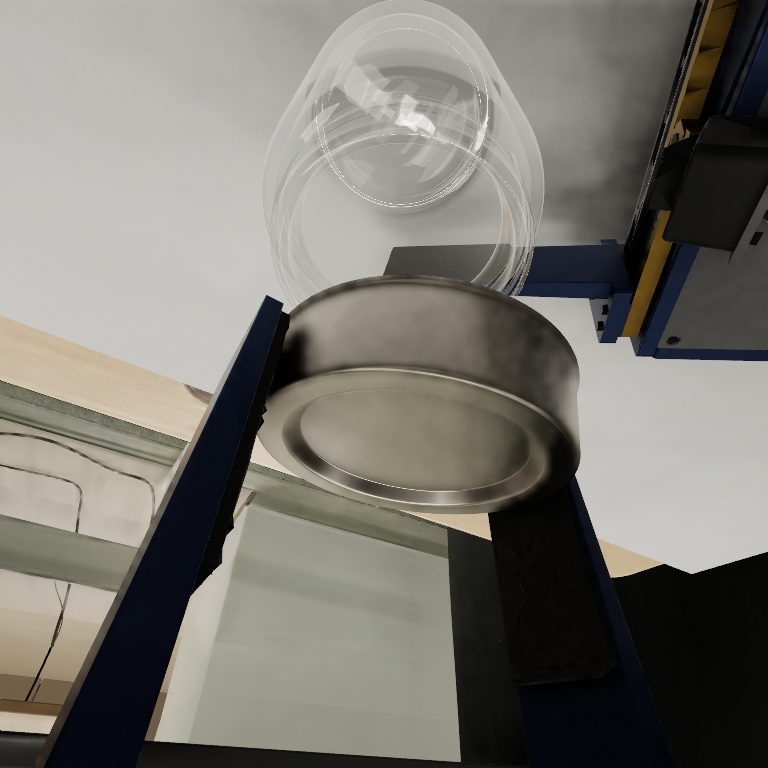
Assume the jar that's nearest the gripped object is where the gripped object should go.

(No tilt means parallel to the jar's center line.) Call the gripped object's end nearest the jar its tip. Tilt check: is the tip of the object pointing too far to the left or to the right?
right
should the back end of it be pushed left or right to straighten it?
right
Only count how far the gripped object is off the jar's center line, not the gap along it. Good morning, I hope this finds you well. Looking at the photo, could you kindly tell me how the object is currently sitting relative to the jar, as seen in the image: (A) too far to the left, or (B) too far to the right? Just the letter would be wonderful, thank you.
B
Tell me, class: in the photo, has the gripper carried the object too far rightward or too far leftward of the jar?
It has carried it too far rightward.
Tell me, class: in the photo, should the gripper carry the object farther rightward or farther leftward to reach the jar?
It should carry it farther leftward.
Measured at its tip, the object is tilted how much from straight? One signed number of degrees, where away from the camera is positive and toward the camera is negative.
-9°
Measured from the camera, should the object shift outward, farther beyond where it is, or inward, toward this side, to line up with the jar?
Inward
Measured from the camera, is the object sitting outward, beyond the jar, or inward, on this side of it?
Outward
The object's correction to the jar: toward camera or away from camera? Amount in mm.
Toward camera, 23.9 mm.
